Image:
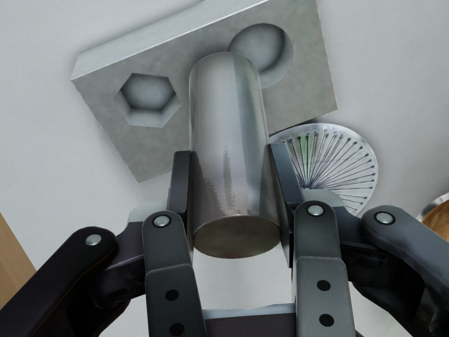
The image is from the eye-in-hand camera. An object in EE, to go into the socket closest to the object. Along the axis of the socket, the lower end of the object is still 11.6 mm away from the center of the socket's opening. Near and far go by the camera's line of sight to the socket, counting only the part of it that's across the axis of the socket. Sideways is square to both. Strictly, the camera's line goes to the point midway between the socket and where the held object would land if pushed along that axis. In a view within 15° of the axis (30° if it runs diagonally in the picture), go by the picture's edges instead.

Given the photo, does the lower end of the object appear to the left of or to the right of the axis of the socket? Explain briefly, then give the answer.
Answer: Leading end at [224, 79], socket at [259, 57]
Gap along the axis ≈ 11.6 mm
Pushed straight in, it lands at [220, 69]
Its miss has a component of 40.2 px left
Scale that way ≈ 2.1 px/mm
Offset = 40.2 / 2.1 = 19.1 mm
=> left

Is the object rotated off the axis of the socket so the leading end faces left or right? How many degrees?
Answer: 9 degrees right

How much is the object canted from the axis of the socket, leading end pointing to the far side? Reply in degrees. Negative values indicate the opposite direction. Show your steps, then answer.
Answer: Leading end at [224, 79]
50 mm back along its center line: [231, 166]
If it were straight, that would be at [242, 139]
The difference has a component of 24.2 px to the far side
At about 2.13 px/mm, that's 24.2 / 2.13 = 11.4 mm
Its tail end leans asin(11.4 / 50) = 13° that way, so its leading end points to the near side
=> -13

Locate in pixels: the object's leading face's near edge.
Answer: [210, 53]

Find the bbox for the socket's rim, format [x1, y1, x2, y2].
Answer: [225, 23, 293, 89]

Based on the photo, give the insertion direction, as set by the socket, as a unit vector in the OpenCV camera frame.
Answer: [-0.13, -0.61, 0.78]

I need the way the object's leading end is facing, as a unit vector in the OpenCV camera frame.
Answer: [-0.06, -0.80, 0.59]
